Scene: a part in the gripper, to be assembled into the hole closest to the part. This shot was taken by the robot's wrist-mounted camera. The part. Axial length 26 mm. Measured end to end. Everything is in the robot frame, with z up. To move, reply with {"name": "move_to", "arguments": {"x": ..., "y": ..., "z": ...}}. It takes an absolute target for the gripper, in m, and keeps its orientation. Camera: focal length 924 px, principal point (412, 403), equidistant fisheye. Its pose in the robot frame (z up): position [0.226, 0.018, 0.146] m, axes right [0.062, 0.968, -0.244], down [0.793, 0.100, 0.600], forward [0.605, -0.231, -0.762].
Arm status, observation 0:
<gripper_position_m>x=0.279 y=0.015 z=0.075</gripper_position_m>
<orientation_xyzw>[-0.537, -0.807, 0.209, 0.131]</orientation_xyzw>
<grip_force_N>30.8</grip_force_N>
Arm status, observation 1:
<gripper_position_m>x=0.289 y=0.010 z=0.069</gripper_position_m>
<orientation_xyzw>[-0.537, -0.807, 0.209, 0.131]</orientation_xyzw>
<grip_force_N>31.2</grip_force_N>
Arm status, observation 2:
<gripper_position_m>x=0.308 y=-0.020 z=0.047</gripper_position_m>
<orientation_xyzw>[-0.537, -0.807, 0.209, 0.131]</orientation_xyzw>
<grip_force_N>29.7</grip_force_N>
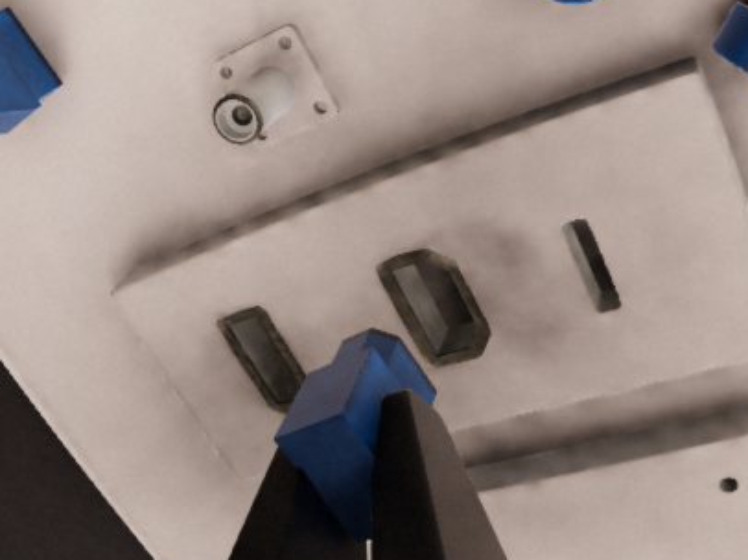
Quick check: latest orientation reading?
[-0.537, -0.807, 0.209, 0.131]
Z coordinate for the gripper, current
0.047
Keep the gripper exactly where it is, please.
{"name": "move_to", "arguments": {"x": 0.308, "y": -0.020, "z": 0.047}}
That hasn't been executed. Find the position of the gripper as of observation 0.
x=0.279 y=0.015 z=0.075
